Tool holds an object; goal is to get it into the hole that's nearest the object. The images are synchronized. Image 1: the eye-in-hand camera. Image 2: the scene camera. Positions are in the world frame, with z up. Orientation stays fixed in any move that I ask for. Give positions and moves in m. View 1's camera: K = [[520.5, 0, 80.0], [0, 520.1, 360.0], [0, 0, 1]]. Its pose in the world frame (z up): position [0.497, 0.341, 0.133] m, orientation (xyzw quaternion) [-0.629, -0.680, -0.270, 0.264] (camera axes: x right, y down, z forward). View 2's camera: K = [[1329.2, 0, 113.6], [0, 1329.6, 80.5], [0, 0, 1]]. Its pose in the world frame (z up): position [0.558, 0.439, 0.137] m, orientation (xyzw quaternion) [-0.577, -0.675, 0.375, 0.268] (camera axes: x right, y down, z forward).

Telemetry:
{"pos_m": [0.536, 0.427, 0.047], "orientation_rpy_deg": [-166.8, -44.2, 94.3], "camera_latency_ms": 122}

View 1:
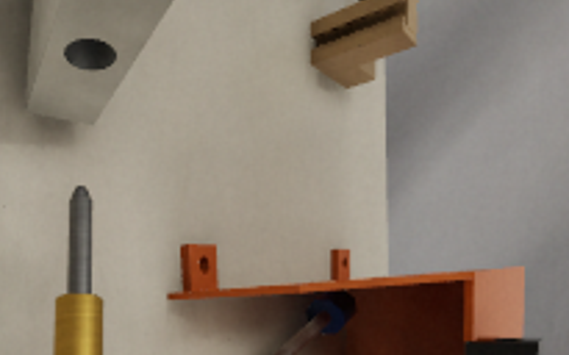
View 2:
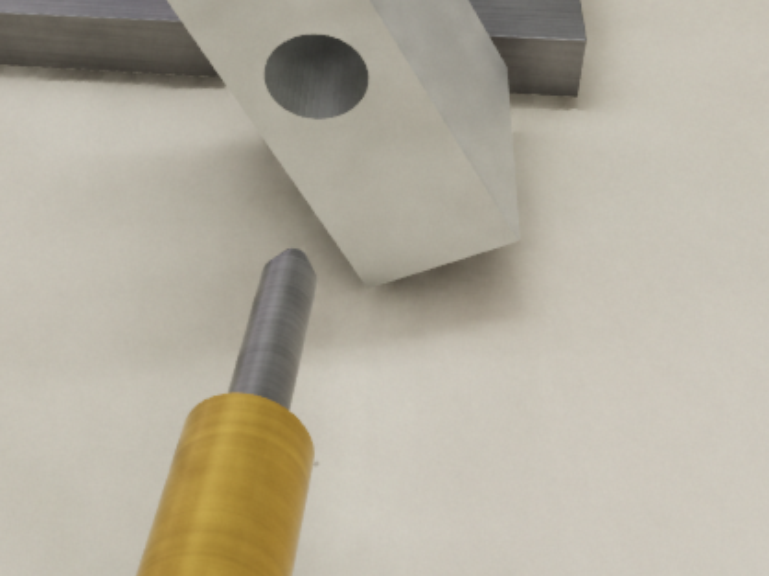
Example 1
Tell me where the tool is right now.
[0.536, 0.427, 0.047]

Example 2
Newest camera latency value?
122 ms

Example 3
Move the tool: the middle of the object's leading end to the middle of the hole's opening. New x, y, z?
[0.502, 0.427, 0.047]
